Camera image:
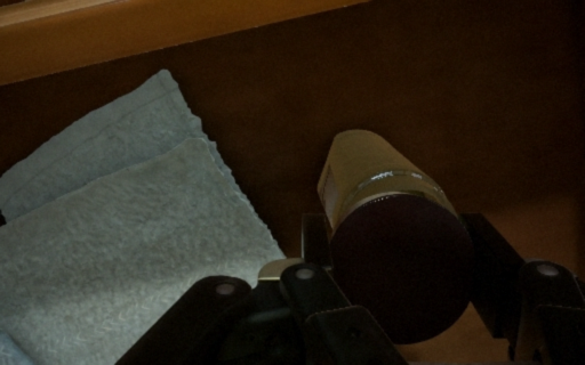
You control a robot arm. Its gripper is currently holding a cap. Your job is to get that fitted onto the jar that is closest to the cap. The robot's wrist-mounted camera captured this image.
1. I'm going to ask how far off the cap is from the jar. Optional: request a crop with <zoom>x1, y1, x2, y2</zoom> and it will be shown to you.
<zoom>260, 95, 530, 365</zoom>
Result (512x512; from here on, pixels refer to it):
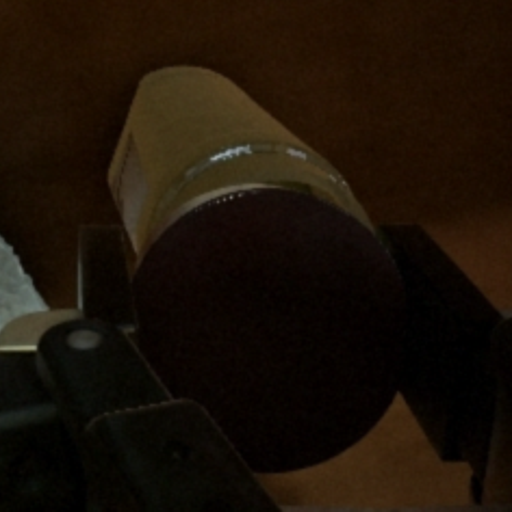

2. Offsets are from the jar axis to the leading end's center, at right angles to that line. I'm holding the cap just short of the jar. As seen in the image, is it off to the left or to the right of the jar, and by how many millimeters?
To the left, 7 mm

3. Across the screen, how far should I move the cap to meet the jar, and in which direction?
7 mm to the right

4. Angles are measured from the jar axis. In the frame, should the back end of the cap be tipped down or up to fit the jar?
down

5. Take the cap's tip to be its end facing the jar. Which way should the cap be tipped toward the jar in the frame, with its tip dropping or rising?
rising

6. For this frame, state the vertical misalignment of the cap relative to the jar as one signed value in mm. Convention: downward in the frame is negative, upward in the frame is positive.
-2 mm

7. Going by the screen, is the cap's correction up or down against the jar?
The correction is up on the screen.

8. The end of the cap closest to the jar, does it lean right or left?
It leans right.

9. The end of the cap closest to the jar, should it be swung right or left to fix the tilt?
It should be swung left.

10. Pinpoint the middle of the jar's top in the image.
(272, 272)

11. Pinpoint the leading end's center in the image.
(253, 318)

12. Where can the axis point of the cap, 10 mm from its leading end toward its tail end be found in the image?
(265, 329)

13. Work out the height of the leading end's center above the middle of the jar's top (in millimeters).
13 mm

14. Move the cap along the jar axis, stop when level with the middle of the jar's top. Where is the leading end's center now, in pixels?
(234, 286)

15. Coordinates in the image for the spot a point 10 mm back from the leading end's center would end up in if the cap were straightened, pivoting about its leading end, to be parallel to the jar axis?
(270, 345)
